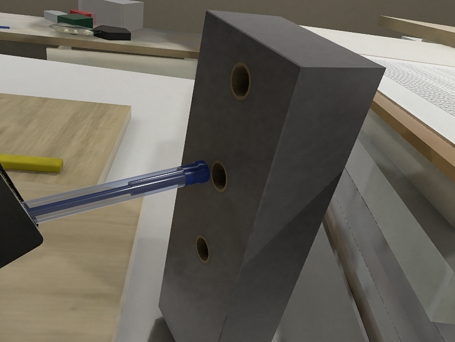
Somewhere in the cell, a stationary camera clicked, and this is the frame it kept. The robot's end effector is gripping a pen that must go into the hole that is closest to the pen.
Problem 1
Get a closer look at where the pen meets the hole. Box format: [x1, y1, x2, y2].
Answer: [100, 110, 250, 260]
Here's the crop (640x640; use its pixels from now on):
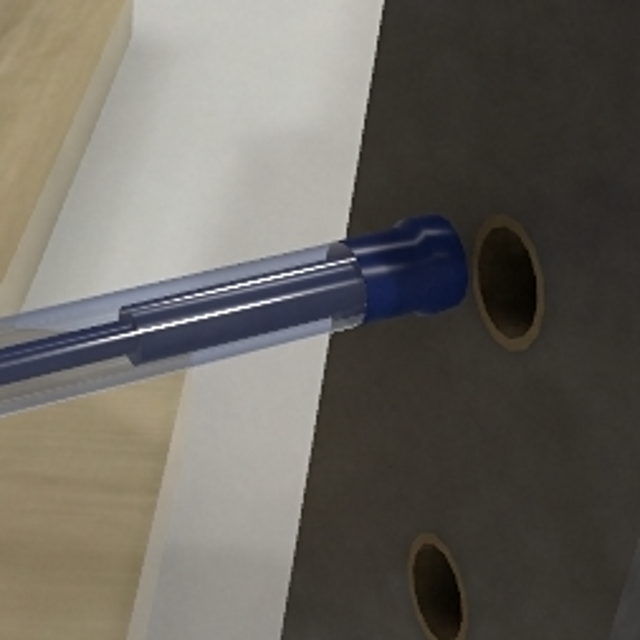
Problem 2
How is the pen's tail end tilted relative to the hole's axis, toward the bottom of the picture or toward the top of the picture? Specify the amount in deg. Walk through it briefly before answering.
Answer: Leading end at [443, 260]
30 mm back along its center line: [129, 335]
If it were straight, that would be at [124, 307]
The difference has a component of 28.7 px toward the bottom of the picture
At about 12.14 px/mm, that's 28.7 / 12.14 = 2.4 mm
Its tail end leans asin(2.4 / 30) = 5° that way, so its leading end points toward the top of the picture
Answer: 5 deg down
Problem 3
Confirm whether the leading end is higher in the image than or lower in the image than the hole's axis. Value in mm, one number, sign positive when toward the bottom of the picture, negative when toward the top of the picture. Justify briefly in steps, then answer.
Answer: Leading end at [443, 260], hole at [507, 282]
Gap along the axis ≈ 5.7 mm
Pushed straight in, it lands at [496, 252]
Its miss has a component of 31.1 px toward the top of the picture
Scale that way ≈ 10.76 px/mm
Offset = 31.1 / 10.76 = 2.9 mm
Answer: -2.9
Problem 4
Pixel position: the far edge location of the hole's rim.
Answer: [479, 286]
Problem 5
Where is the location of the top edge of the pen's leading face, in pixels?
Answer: [432, 212]
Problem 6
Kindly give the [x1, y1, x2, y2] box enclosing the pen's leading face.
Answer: [418, 212, 468, 308]
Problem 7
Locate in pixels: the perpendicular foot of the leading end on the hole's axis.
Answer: [453, 291]
